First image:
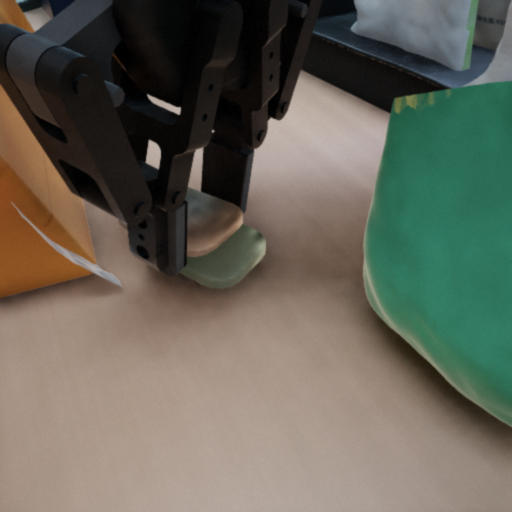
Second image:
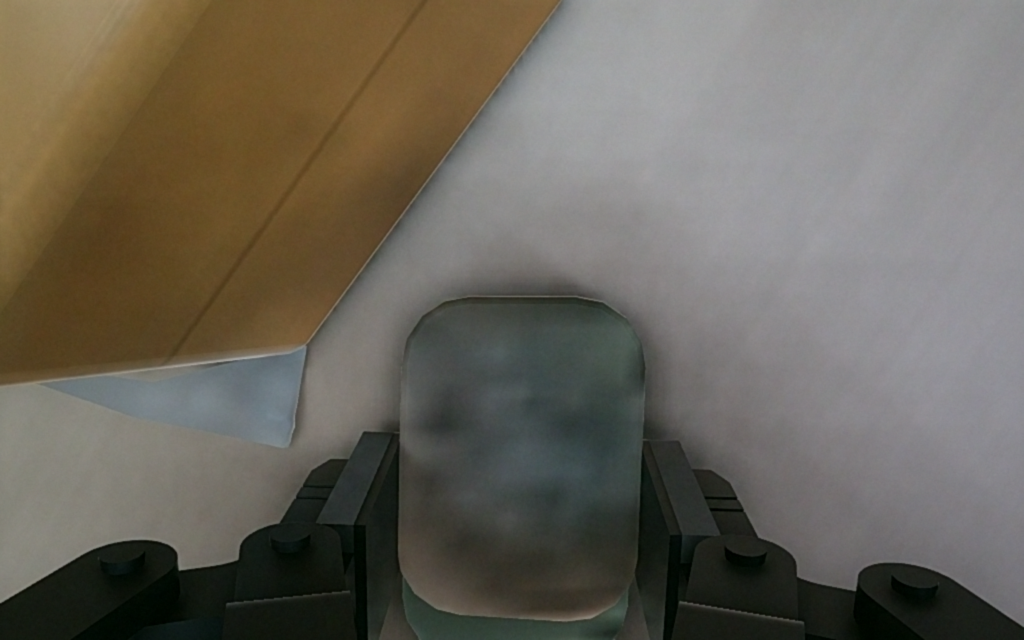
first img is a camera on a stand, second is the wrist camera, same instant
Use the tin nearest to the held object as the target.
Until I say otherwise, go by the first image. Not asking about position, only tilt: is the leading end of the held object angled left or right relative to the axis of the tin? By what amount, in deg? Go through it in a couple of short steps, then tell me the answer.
Leading end at (180, 219)
10 mm back along its center line: (177, 201)
If it were straight, that would be at (179, 201)
The difference has a component of 1.2 px left
At about 2.3 px/mm, that's 1.2 / 2.3 = 0.5 mm
Its back end leans asin(0.5 / 10) = 3° that way, so its leading end points right
Final answer: right, 3°

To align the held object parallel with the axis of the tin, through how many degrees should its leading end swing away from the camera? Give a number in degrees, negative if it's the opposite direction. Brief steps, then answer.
If it were straight, the held object would be seen about 52° from end-on
It's seen about 54° from end-on
Its back end leans 54 - 52 = 2° farther from the camera, so its leading end points closer to the camera
Final answer: 2

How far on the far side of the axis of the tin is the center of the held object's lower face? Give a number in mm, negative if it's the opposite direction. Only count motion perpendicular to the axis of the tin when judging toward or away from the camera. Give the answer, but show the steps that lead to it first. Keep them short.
The first image: leading end at (180, 219), tin at (202, 237)
The second image: leading end at (519, 456), tin at (516, 520)
Let g be the gap along the axis, d the offset away from the first image's camera, and s the offset to the right in the first image
s ≈ -9.8 mm
In the first image it looks 8.2 mm out along the axis: 0.77 g + 0.64 d + 0.02 s = 8.2
In the second image it looks -10.3 mm out along the axis: 0.37 g - 0.58 d + 0.72 s = -10.3
Solving: g = 4.1 mm, d = 8.2 mm
Final answer: 8.2
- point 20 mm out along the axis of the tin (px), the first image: (201, 201)
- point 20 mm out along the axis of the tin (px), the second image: (515, 571)
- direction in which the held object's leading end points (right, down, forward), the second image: [0.02, -0.11, 0.99]
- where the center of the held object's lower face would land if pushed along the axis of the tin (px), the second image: (519, 448)
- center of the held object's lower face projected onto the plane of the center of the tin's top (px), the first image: (180, 226)

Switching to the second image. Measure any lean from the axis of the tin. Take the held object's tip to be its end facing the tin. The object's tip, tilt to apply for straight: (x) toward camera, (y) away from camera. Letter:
x
